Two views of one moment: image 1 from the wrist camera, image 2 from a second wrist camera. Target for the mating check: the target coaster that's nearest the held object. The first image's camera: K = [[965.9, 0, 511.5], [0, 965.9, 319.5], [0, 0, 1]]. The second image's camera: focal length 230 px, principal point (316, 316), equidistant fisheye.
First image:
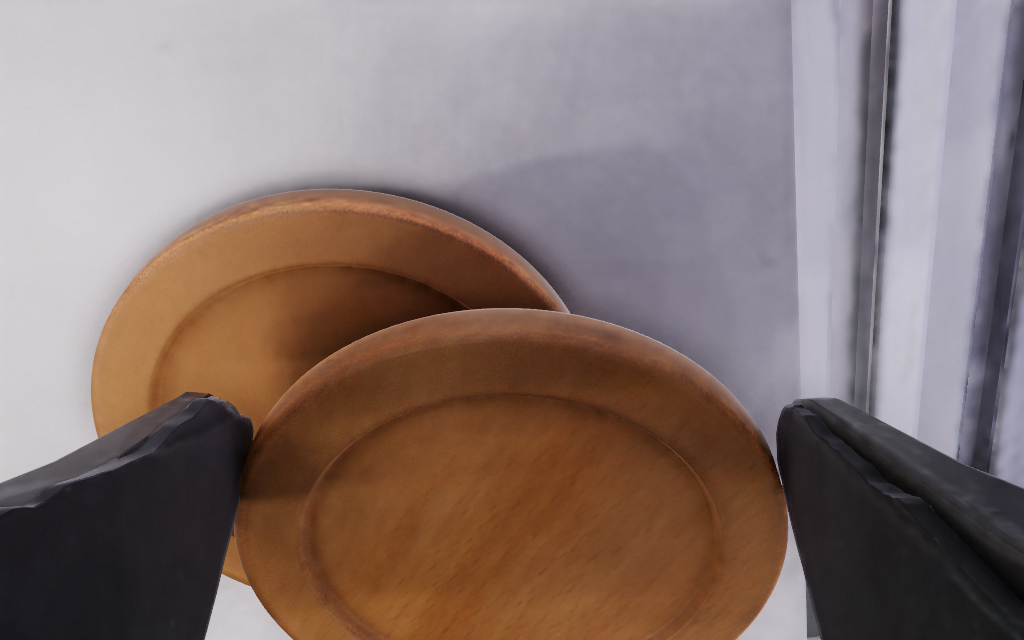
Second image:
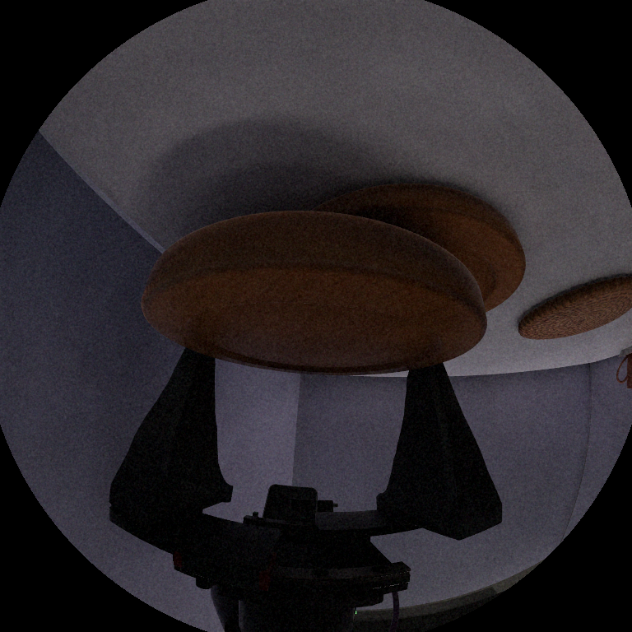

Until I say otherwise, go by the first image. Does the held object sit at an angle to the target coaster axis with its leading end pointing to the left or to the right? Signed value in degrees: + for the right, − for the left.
0.8
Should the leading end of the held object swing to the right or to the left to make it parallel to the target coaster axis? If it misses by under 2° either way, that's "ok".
ok
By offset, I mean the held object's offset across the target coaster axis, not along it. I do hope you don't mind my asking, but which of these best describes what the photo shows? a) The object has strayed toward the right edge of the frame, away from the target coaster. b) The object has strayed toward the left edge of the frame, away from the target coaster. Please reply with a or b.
a
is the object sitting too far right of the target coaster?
yes
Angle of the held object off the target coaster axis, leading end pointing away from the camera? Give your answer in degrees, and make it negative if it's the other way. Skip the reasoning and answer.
-3.5
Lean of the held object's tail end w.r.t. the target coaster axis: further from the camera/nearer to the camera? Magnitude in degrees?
3.5° further
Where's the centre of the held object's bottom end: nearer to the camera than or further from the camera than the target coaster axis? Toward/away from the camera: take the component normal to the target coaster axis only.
further
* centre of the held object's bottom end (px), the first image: (511, 523)
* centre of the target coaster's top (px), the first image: (348, 435)
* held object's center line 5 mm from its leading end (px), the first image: (511, 546)
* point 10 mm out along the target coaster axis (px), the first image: (340, 471)
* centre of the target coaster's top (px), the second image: (399, 298)
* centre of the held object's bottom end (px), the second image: (314, 329)
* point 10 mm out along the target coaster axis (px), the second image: (401, 325)
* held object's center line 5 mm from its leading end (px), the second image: (313, 346)
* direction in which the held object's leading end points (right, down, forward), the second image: [0.06, -0.93, 0.37]
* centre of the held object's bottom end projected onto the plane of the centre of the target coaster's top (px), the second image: (318, 281)
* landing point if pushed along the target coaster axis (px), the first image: (510, 463)
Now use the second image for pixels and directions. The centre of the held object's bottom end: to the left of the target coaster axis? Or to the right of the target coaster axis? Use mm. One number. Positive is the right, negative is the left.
-27.4
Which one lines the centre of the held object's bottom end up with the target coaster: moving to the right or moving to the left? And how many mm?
27.4 mm right
